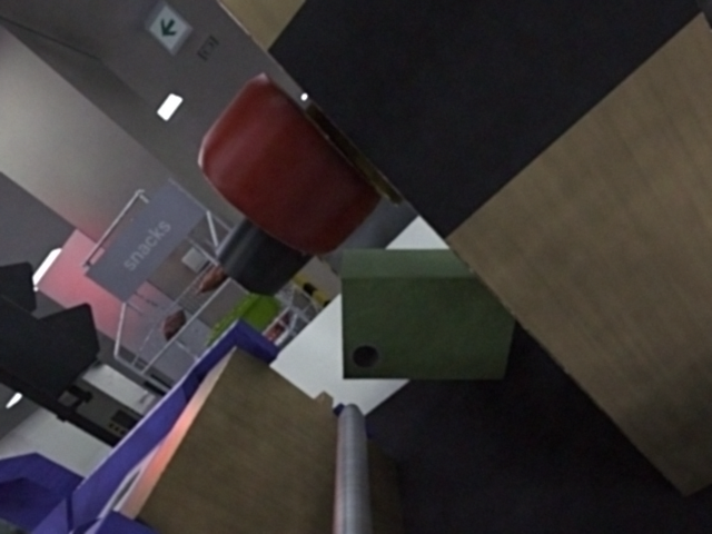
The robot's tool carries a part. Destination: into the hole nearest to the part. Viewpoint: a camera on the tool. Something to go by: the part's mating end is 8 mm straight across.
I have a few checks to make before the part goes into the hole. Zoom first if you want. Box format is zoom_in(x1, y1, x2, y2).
zoom_in(230, 260, 450, 480)
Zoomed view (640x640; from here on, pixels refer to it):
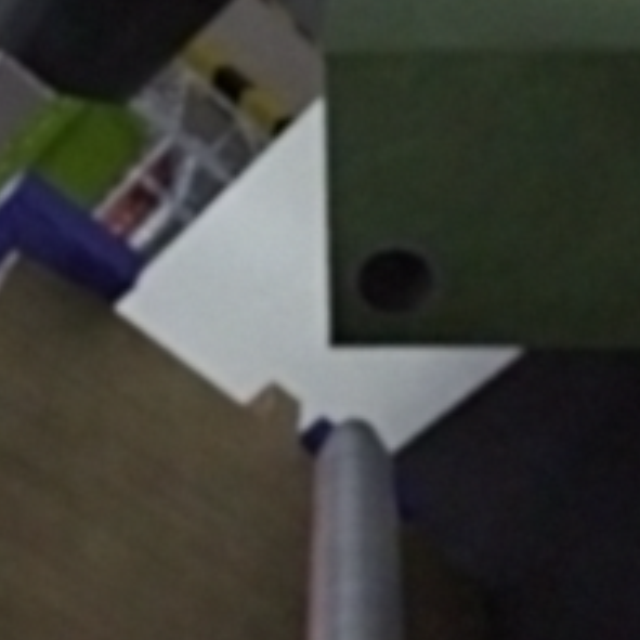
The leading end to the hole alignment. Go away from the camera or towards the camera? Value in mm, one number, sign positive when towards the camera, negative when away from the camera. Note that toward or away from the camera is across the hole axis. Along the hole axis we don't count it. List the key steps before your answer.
Leading end at [354, 435], hole at [395, 281]
Gap along the axis ≈ 20.2 mm
Pushed straight in, it lands at [355, 314]
Its miss has a component of 32.2 px away from the camera
Scale that way ≈ 6.47 px/mm
Offset = 32.2 / 6.47 = 5.0 mm
Answer: 5.0
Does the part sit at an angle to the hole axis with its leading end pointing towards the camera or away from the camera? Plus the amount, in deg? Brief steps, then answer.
Leading end at [354, 435]
20 mm back along its center line: [355, 583]
If it were straight, that would be at [352, 611]
The difference has a component of 24.9 px towards the camera
At about 8.14 px/mm, that's 24.9 / 8.14 = 3.1 mm
Its back end leans asin(3.1 / 20) = 9° that way, so its leading end points away from the camera
Answer: Away, 9°
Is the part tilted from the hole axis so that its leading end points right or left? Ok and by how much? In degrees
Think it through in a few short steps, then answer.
Leading end at [354, 435]
20 mm back along its center line: [355, 583]
If it were straight, that would be at [352, 611]
The difference has a component of 4.1 px right
At about 11.38 px/mm, that's 4.1 / 11.38 = 0.4 mm
Its back end leans asin(0.4 / 20) = 1° that way, so its leading end points left
Answer: Left, 1°
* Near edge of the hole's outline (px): [394, 248]
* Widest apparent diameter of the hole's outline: 78 px
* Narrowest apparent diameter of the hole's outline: 64 px
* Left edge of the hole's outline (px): [356, 282]
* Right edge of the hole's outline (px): [433, 280]
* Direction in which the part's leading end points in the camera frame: [-0.02, -0.21, 0.98]
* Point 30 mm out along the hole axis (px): [405, 473]
